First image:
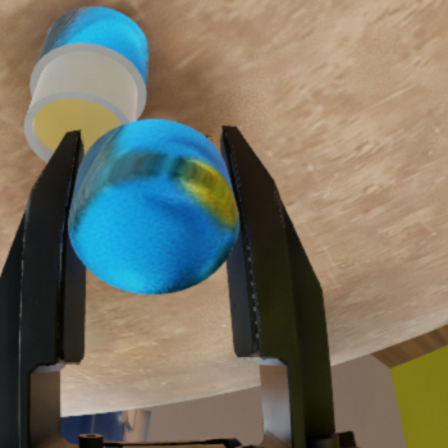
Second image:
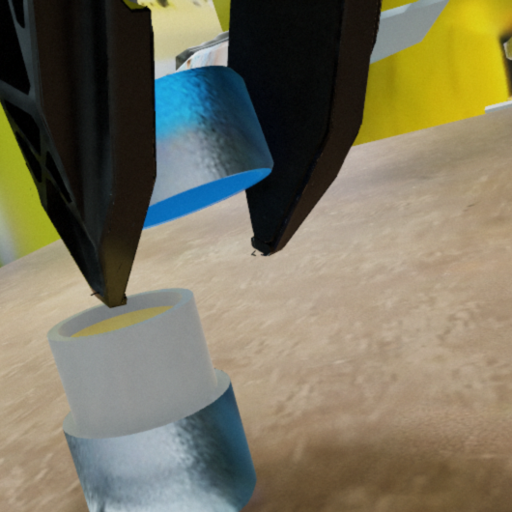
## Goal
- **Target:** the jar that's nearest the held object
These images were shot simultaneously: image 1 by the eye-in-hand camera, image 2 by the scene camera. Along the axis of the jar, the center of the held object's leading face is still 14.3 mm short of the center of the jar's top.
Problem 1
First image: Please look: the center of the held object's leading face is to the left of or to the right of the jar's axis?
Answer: right
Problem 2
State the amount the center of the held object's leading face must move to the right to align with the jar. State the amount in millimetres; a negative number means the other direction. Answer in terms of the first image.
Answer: -18.6
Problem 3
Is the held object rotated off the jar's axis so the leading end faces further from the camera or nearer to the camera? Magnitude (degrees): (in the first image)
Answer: 15° further
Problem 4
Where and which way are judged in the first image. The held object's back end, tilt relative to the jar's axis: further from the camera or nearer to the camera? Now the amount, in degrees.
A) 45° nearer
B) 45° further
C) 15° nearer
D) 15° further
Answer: C
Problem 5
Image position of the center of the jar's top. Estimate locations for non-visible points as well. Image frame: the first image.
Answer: (78, 135)
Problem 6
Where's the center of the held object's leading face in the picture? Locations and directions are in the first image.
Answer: (152, 185)
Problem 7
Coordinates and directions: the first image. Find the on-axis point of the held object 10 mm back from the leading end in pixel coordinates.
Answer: (153, 211)
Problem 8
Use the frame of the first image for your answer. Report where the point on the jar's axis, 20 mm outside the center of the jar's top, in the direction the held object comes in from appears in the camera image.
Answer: (64, 197)
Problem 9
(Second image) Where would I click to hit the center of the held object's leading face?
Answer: (187, 203)
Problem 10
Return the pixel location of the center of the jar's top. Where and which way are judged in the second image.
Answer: (119, 313)
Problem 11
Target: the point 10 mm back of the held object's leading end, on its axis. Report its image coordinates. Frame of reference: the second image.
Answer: (168, 151)
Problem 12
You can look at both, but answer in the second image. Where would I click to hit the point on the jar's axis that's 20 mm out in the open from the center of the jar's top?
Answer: (87, 203)
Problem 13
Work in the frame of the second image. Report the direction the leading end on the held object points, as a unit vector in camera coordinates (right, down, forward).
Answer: [0.34, 0.94, 0.02]
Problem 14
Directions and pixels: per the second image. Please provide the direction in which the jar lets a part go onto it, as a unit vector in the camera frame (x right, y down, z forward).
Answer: [0.27, 0.92, 0.27]
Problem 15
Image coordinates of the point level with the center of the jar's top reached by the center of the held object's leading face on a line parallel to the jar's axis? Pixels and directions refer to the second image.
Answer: (207, 279)
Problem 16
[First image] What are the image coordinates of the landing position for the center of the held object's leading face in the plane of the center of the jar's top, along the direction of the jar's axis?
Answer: (154, 141)
